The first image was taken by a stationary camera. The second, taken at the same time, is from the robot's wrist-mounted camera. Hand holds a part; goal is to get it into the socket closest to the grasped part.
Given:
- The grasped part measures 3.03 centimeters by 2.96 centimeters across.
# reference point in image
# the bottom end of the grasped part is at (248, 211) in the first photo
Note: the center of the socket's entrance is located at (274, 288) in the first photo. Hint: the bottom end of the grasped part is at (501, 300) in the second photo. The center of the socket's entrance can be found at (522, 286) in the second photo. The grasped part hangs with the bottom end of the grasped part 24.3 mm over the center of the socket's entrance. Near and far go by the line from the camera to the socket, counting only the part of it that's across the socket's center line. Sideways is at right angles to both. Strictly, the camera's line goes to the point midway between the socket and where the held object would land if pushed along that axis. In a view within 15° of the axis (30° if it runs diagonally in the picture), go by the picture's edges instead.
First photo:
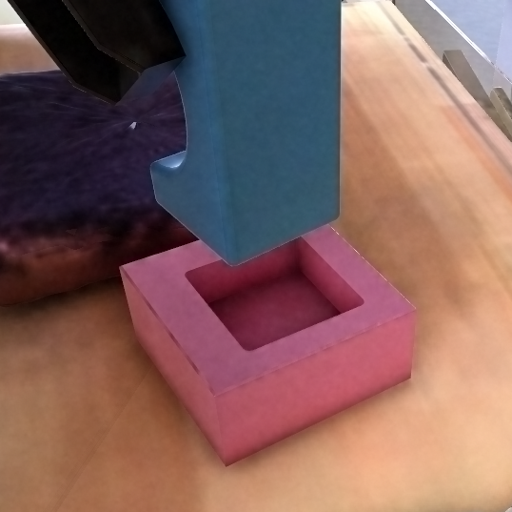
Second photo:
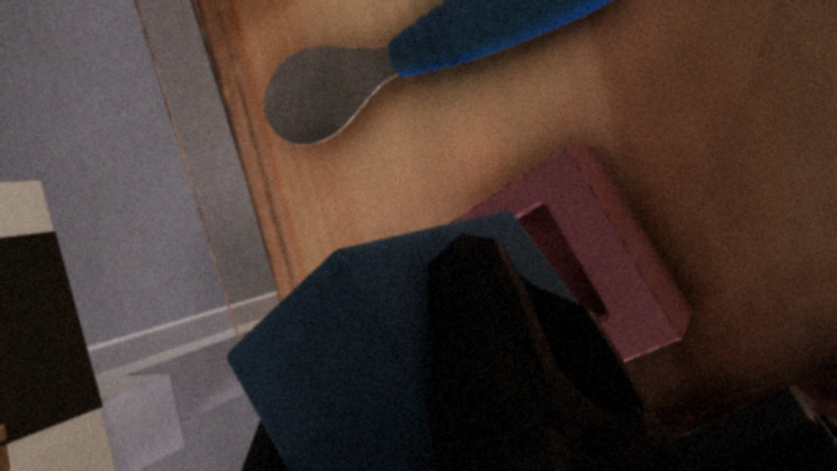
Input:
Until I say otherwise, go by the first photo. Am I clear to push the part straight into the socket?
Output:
No. Turn the part 7 degrees clockwise, as seen from its back end. Move the part 4 mm right and 2 mm away from the camera. Then slide it straight in.
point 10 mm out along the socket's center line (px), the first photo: (271, 256)
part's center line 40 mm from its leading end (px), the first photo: (233, 37)
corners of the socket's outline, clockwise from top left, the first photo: (182, 273), (297, 233), (367, 303), (246, 352)
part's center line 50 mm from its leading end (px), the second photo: (371, 374)
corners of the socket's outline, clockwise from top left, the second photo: (444, 258), (542, 198), (612, 318), (503, 366)
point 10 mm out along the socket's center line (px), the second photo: (508, 294)
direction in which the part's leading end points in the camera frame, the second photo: [0.51, -0.12, 0.85]
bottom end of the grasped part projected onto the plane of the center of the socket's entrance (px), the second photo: (537, 278)
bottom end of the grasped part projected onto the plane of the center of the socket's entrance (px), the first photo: (257, 294)
